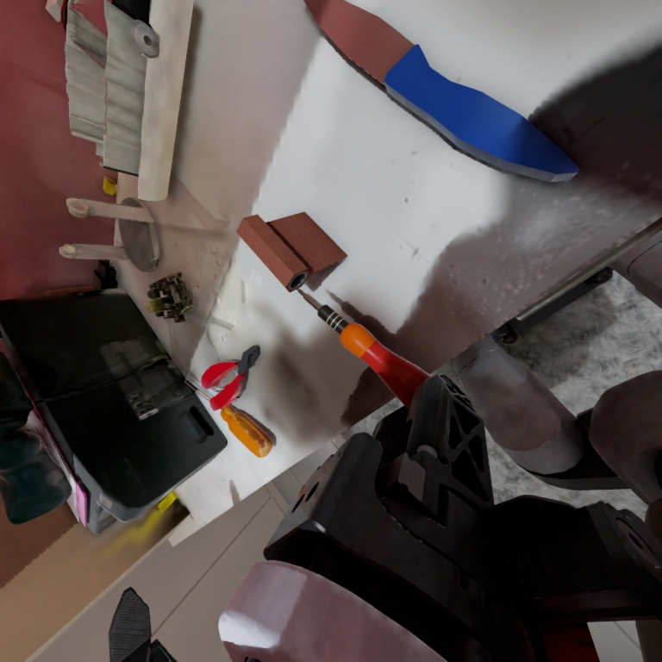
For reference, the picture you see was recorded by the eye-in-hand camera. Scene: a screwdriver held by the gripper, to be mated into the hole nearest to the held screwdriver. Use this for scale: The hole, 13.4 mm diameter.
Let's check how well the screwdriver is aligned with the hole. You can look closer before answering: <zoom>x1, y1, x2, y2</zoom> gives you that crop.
<zoom>240, 240, 340, 340</zoom>
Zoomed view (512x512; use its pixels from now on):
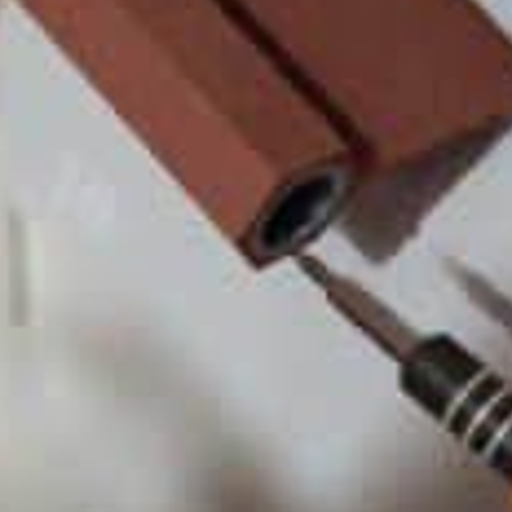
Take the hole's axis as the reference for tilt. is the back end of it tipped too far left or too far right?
right
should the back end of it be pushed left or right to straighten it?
left
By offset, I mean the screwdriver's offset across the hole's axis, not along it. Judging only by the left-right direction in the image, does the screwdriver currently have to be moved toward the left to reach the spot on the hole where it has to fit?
No
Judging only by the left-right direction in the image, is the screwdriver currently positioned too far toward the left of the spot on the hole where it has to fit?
Yes
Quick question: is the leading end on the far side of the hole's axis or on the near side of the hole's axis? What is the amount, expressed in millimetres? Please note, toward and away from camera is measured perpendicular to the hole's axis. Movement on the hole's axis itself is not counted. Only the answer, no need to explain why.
Near side, 10 mm
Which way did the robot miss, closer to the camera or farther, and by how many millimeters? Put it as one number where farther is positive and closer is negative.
-10 mm
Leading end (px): (290, 248)
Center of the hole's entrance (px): (300, 211)
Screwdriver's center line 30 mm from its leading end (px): (466, 397)
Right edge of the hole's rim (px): (337, 178)
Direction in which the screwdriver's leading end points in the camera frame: [-0.74, -0.64, 0.21]
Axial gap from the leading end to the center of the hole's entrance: 7 mm
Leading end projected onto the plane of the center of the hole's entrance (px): (255, 208)
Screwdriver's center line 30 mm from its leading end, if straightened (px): (445, 421)
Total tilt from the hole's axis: 8°
